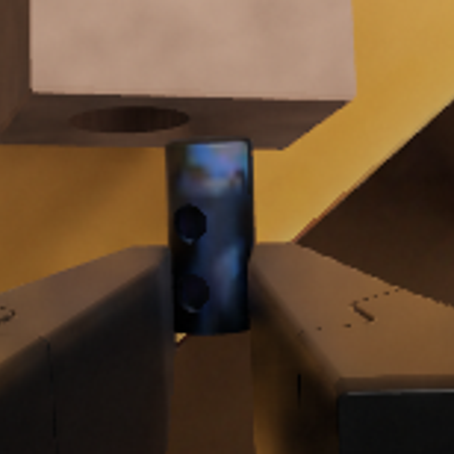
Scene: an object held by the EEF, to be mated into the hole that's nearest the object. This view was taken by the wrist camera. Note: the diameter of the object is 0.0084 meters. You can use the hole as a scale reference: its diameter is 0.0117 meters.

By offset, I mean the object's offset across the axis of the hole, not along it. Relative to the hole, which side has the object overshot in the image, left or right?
Right
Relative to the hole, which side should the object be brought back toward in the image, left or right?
Left
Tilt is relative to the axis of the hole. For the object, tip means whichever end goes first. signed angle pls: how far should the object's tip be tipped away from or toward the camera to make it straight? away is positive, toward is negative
+17°
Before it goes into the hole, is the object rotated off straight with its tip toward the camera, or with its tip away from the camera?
It's rotated with its tip toward the camera.
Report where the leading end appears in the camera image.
(208, 139)
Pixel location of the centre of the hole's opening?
(128, 120)
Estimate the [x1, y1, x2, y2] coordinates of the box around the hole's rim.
[67, 106, 189, 133]
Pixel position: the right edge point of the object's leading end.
(252, 137)
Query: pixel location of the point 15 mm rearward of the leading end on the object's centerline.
(213, 295)
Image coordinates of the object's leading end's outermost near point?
(209, 143)
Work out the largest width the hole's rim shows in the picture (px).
122 px
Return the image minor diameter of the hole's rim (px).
26 px
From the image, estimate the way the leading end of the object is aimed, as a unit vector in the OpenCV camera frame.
[-0.03, -1.00, 0.00]
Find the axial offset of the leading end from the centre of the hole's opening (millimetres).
2 mm
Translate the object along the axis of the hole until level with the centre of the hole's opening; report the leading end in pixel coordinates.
(207, 115)
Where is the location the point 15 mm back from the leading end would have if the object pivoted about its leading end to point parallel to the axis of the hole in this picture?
(213, 296)
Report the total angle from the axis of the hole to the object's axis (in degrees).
17°
